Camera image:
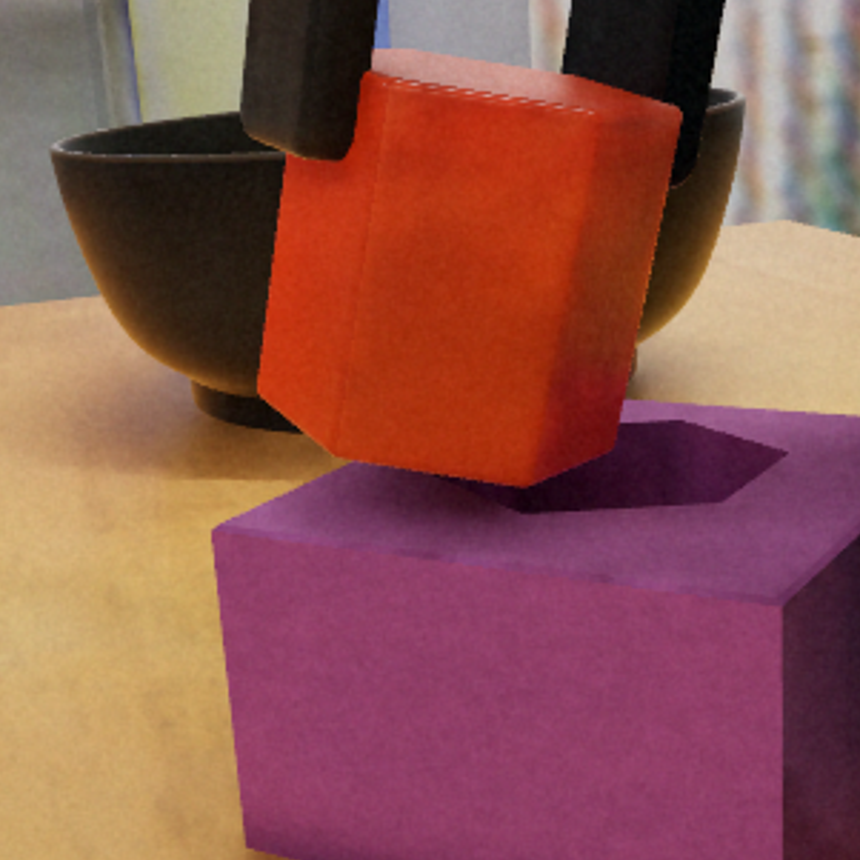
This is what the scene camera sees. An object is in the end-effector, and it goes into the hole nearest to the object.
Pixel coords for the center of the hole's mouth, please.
(608, 462)

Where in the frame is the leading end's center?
(434, 425)

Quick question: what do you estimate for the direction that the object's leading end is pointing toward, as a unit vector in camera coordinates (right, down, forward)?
[-0.15, 0.93, 0.35]

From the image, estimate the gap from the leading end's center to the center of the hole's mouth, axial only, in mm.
7.7

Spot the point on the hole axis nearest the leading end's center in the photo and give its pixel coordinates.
(606, 401)

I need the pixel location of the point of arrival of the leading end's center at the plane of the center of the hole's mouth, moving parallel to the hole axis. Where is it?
(438, 488)

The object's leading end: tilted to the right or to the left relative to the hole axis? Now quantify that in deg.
13° left

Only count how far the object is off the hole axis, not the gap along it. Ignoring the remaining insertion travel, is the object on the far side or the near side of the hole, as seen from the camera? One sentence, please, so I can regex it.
It is on the near side.

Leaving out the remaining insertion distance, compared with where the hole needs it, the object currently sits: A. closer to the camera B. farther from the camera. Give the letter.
A

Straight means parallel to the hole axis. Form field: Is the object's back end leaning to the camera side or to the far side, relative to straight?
The back end leans 2° to the camera side.
